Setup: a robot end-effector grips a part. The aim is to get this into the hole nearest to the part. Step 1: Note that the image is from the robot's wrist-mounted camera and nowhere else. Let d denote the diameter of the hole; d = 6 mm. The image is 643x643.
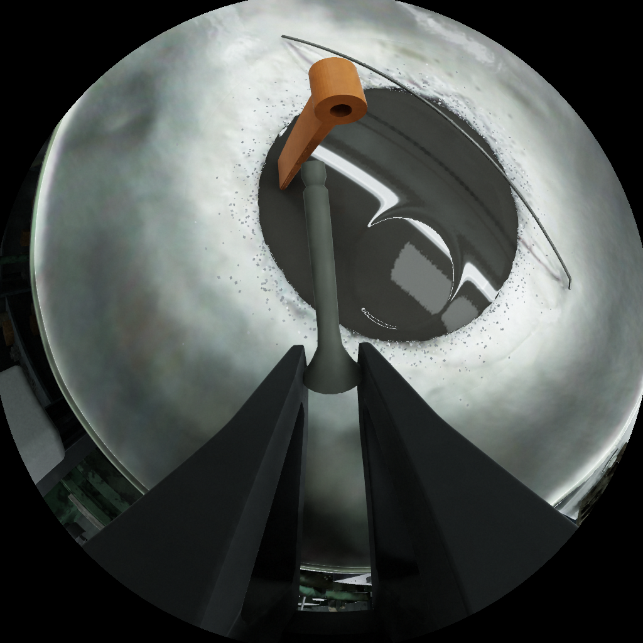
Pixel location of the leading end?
(312, 164)
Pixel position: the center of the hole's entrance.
(340, 110)
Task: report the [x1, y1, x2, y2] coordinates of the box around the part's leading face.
[300, 160, 324, 167]
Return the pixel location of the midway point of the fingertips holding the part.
(331, 359)
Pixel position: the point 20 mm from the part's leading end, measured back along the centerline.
(321, 257)
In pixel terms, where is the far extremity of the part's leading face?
(314, 167)
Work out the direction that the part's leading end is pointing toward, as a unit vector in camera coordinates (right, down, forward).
[-0.09, -0.92, -0.38]
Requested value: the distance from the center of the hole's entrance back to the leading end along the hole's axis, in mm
22
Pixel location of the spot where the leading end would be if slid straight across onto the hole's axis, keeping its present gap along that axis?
(352, 177)
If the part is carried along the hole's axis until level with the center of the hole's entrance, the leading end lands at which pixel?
(304, 92)
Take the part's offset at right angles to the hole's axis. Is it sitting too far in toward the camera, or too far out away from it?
Too far in toward the camera
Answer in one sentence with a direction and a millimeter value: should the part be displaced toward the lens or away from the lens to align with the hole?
It should be displaced 10 mm away from the lens.
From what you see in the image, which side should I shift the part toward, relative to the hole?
The right
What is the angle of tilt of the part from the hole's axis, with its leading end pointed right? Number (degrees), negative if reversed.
1.5
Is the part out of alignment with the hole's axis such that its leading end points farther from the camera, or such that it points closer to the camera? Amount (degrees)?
10.0° closer
